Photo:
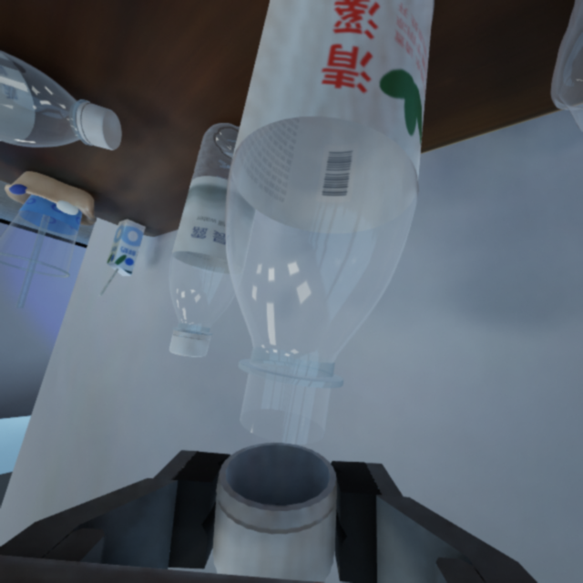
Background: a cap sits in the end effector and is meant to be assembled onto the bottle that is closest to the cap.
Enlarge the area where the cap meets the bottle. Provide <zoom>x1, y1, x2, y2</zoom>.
<zoom>160, 290, 430, 560</zoom>
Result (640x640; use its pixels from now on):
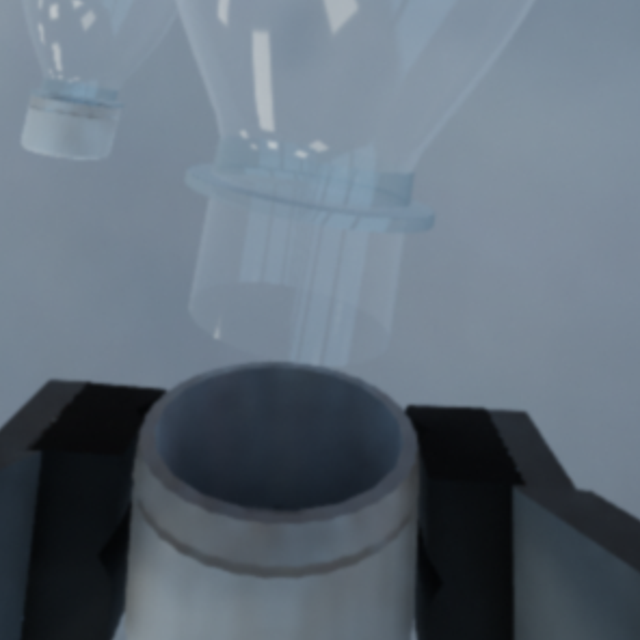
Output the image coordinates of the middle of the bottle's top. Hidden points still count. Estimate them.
(308, 202)
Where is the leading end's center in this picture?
(280, 424)
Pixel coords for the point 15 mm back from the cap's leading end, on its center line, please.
(271, 575)
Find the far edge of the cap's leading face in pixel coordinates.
(289, 361)
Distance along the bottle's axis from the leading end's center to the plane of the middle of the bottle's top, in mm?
23.0 mm
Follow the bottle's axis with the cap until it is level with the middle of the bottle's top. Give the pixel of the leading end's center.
(313, 214)
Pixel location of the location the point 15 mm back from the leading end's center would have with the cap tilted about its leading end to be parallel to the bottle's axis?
(255, 575)
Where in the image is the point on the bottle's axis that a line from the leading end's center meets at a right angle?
(277, 389)
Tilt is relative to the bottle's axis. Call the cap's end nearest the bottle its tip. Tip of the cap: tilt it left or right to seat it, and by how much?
Right by 7°
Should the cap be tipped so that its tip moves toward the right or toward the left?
Its tip should move toward the right.
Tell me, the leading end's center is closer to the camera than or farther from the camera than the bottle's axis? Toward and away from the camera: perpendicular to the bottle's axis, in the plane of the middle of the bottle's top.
closer
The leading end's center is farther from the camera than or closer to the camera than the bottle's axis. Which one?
closer
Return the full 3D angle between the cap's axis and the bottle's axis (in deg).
7°
